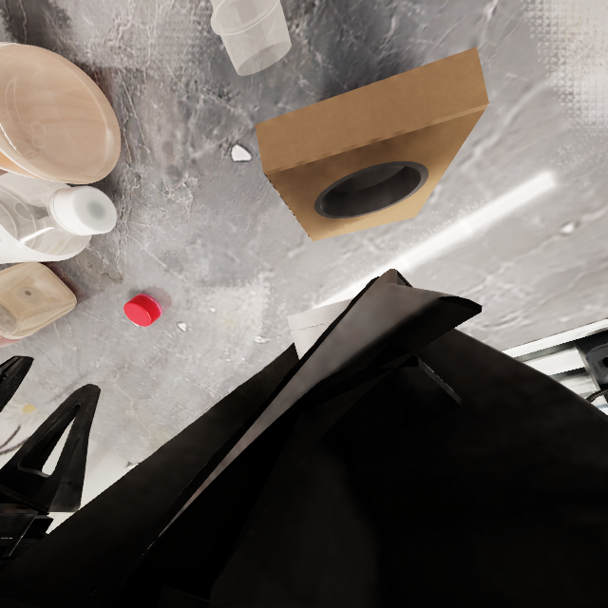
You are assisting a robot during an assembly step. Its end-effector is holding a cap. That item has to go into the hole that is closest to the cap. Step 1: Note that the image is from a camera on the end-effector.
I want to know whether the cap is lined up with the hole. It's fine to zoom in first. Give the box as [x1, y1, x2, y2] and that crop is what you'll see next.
[110, 70, 460, 420]
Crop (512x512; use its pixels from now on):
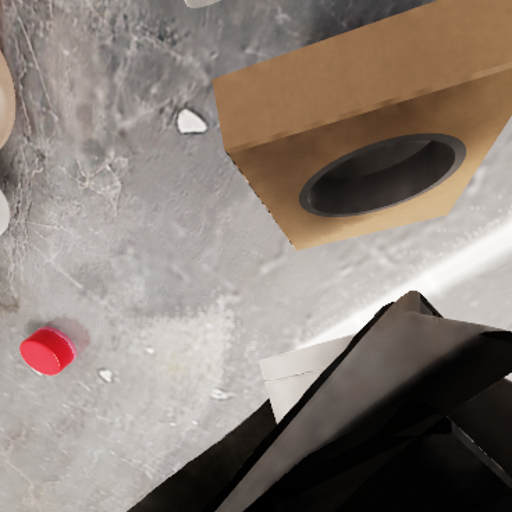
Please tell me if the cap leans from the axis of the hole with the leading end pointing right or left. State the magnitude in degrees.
left, 5°
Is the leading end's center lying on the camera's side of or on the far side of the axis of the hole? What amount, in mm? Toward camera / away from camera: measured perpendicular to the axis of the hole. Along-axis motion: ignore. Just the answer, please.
camera's side, 11 mm
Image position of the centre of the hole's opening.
(378, 183)
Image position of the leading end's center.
(328, 342)
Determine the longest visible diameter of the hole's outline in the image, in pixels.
154 px
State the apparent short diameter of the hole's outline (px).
58 px
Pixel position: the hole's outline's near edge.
(379, 147)
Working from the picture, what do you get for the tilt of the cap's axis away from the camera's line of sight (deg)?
89°
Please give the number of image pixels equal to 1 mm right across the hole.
4.4
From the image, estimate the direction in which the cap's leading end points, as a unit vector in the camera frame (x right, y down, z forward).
[-0.26, -0.96, 0.05]
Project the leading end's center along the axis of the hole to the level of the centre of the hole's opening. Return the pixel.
(299, 184)
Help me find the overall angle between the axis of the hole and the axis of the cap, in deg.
5°
